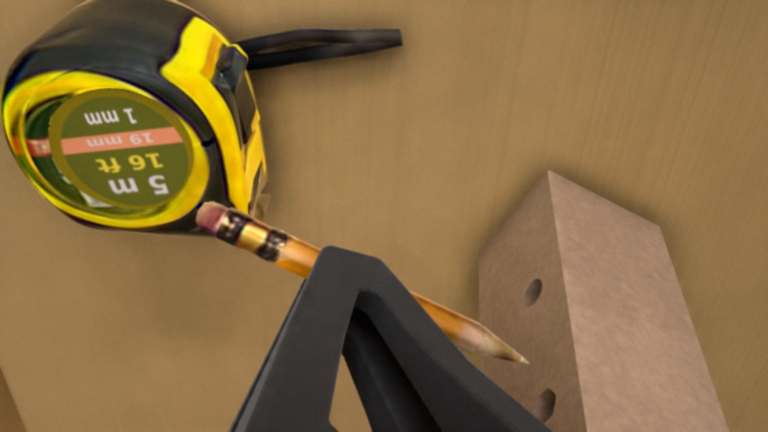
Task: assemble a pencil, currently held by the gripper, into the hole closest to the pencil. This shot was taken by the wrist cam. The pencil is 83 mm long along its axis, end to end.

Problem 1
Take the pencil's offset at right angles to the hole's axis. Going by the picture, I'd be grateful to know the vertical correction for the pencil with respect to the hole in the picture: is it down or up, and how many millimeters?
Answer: Down, 8.0 mm
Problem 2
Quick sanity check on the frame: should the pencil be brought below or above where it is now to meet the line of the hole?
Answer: Below
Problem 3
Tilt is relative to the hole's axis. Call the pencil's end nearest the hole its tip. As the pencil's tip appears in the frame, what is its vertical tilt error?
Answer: Tip tilted down
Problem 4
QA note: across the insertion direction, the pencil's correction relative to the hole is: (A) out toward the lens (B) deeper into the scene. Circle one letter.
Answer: B
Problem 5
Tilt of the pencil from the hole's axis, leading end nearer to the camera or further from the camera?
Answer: nearer
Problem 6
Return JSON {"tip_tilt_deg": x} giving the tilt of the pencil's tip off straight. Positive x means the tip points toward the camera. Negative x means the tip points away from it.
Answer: {"tip_tilt_deg": 2}
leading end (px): (530, 364)
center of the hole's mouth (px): (544, 406)
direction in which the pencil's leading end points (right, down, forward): [0.88, 0.44, 0.18]
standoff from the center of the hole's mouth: 9.8 mm
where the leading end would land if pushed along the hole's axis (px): (564, 379)
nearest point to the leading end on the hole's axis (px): (510, 392)
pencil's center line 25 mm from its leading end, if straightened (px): (437, 323)
